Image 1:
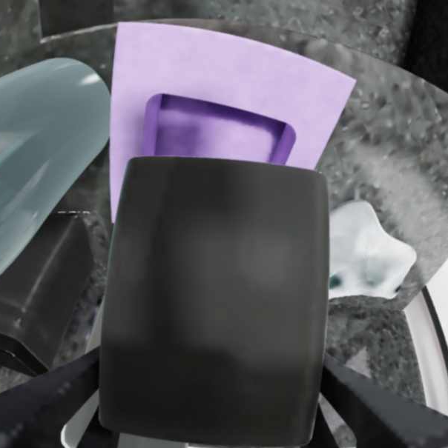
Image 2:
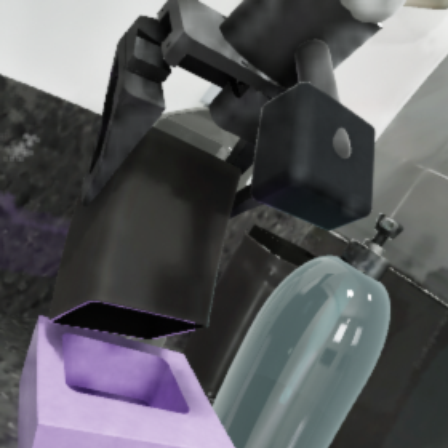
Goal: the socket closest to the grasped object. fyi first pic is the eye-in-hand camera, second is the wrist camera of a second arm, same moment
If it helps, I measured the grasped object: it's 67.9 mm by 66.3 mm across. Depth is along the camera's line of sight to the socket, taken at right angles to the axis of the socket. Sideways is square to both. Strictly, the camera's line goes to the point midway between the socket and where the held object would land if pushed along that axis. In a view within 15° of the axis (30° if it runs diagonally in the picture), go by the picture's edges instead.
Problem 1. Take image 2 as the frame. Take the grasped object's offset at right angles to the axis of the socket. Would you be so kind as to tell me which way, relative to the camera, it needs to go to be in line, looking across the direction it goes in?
Away from the camera

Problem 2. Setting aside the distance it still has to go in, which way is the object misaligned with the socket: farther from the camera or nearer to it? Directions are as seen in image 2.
Nearer

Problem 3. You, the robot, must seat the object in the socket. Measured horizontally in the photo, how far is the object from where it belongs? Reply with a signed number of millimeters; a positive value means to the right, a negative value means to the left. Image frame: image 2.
-9 mm

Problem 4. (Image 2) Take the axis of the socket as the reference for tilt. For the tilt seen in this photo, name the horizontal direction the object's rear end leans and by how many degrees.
Left, 15°

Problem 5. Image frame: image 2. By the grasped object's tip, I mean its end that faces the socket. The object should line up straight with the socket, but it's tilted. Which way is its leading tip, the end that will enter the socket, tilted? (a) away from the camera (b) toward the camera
b
